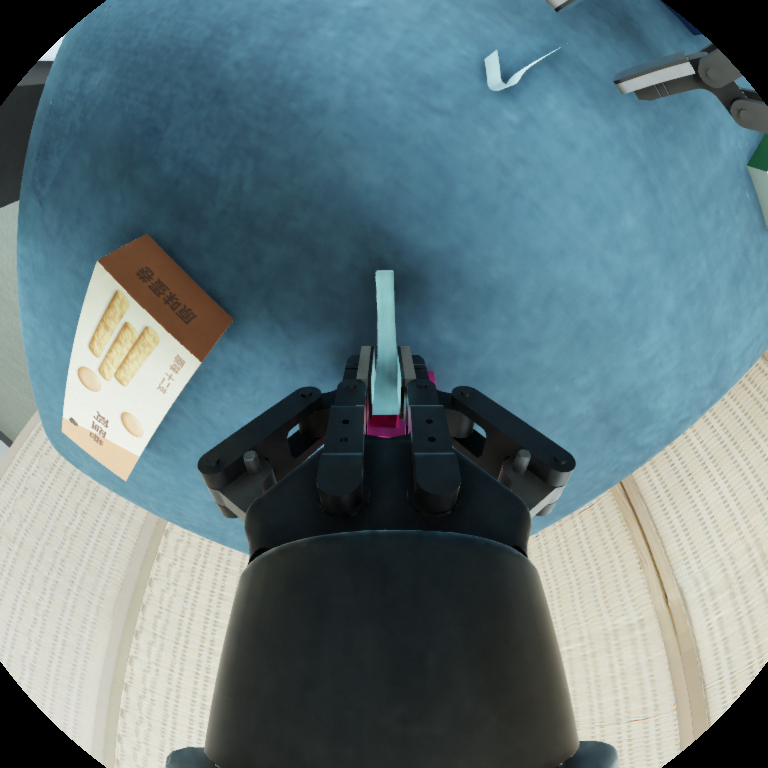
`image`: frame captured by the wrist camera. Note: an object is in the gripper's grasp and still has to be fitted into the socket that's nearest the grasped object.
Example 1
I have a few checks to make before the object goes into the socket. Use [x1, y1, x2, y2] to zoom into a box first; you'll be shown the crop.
[310, 260, 490, 440]
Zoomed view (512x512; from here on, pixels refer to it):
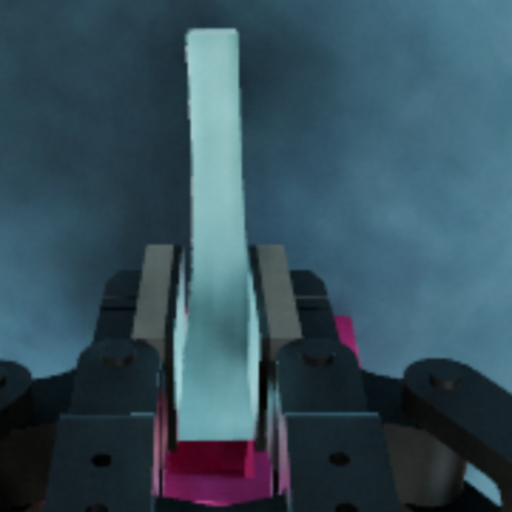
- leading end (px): (210, 418)
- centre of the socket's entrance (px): (211, 440)
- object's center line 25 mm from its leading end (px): (208, 301)
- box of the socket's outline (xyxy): [167, 405, 254, 477]
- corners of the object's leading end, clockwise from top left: (172, 398), (249, 397), (253, 439), (168, 441)
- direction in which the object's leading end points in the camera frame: [0.02, 0.92, 0.39]
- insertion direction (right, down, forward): [-0.06, 0.77, 0.63]
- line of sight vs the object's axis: 63 degrees
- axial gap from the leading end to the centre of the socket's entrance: 4.4 mm
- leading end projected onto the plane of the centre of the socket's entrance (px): (209, 433)
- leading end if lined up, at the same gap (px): (212, 424)
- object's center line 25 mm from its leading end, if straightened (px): (219, 319)

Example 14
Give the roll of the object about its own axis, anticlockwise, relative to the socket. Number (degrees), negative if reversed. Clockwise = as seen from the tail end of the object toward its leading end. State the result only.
0

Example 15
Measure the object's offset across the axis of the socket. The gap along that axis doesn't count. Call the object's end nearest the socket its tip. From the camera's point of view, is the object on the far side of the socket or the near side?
The far side

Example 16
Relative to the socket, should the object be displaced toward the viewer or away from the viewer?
Toward the viewer

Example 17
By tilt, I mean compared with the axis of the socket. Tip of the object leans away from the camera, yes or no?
No

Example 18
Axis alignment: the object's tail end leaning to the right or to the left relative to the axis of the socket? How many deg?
5 degrees left

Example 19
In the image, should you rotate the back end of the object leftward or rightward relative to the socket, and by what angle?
Rightward, 5°
